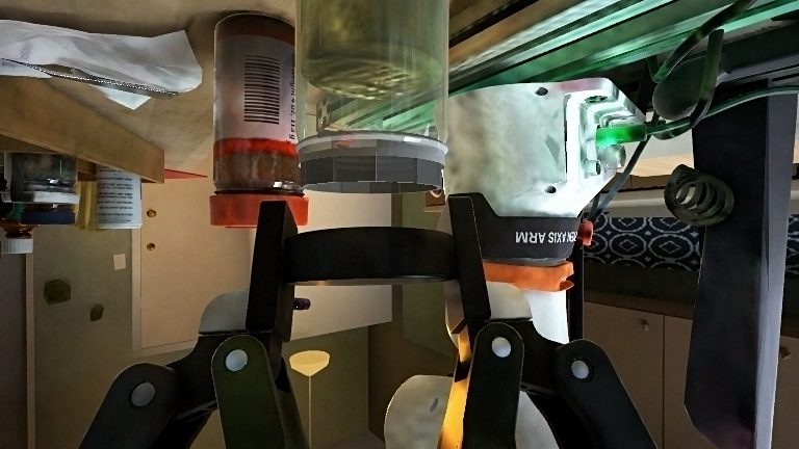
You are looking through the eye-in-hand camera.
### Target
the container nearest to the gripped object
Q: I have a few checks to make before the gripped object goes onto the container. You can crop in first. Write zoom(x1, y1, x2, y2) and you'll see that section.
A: zoom(180, 50, 490, 360)
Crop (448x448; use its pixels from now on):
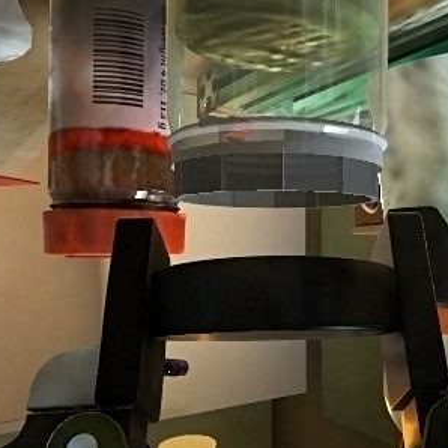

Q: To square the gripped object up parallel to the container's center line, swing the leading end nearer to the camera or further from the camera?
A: Nearer

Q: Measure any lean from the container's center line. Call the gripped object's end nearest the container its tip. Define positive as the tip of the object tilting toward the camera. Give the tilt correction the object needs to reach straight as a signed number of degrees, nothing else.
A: 11

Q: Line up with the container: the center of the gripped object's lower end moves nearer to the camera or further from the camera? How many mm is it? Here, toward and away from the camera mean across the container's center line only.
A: Unclear from this view: somewhere between 2.0 mm further and 18.0 mm further. I'd look again from closer, or from another side.

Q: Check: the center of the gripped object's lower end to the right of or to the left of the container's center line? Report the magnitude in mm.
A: Left, 0.5 mm

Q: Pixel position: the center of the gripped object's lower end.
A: [275, 276]

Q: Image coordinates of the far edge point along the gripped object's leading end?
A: [276, 290]

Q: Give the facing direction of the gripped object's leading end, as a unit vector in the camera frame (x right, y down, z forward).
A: [-0.03, -0.98, 0.18]

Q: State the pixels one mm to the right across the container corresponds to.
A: 4.6

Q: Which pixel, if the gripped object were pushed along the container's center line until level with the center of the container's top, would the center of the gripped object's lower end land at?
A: [275, 198]
